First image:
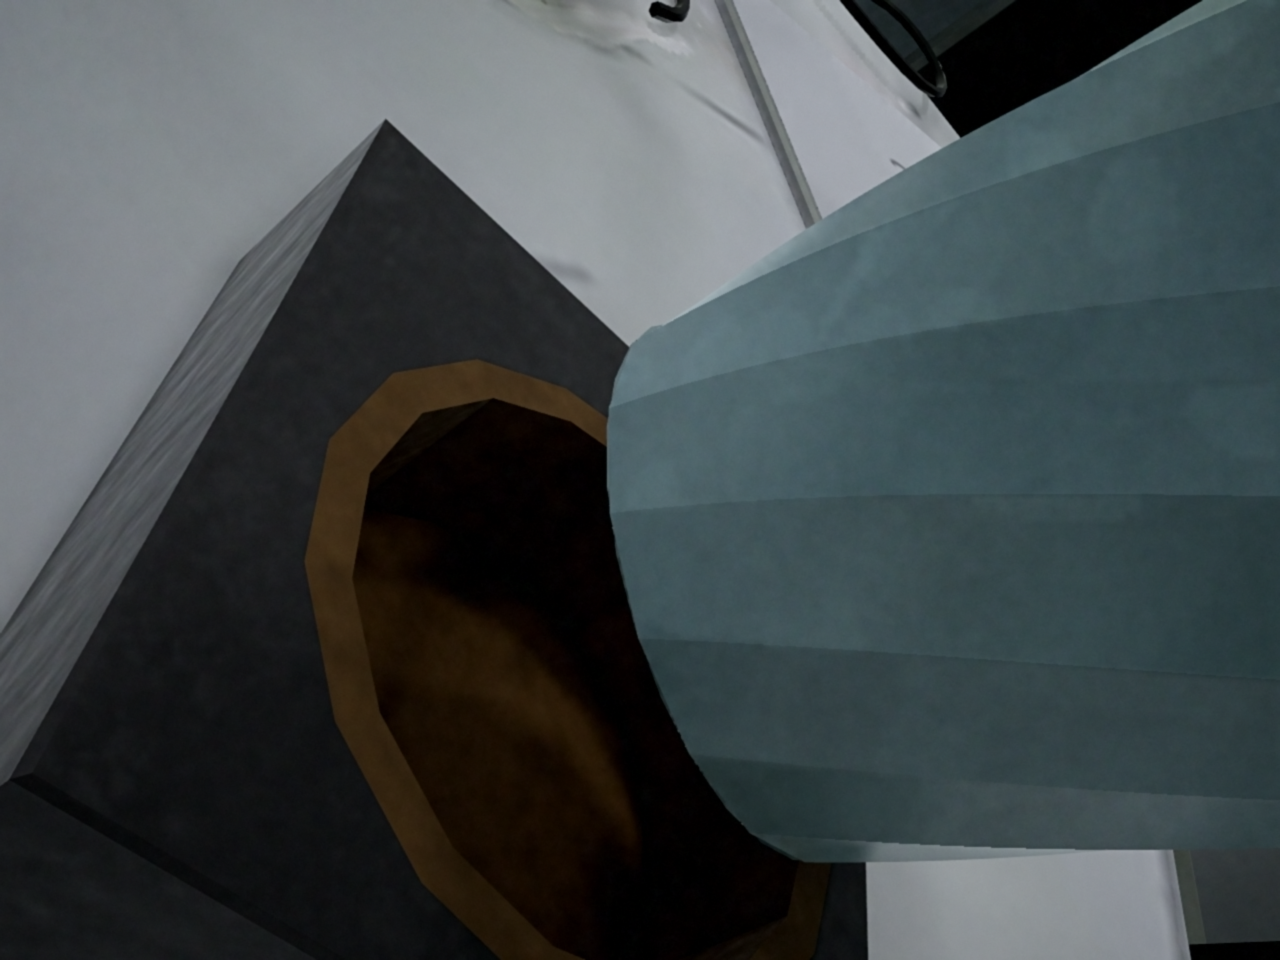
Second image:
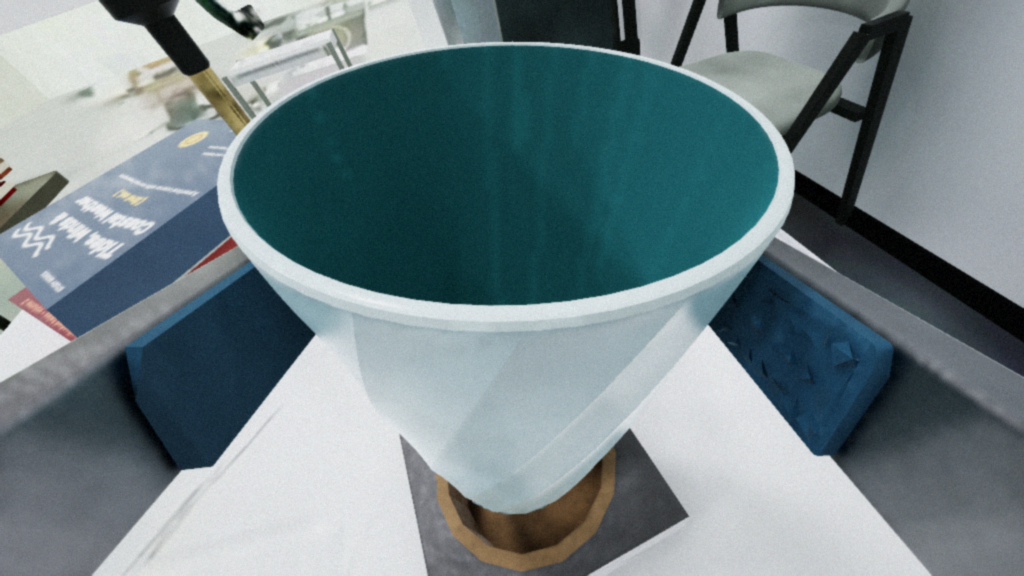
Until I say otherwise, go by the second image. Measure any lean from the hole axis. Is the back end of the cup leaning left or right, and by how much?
Right, 12.6°
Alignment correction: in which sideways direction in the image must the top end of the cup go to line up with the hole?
Left
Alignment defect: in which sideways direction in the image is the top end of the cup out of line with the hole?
Right
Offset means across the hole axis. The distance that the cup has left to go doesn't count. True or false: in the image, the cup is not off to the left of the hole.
True
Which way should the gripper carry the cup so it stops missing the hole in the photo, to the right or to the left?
It should carry it to the left.
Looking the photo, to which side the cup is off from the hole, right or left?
Right
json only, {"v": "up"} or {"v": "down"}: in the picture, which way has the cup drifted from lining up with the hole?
{"v": "up"}
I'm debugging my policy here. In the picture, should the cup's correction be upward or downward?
Downward
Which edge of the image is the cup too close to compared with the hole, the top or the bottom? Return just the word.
top
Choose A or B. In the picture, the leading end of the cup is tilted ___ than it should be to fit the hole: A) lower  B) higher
A
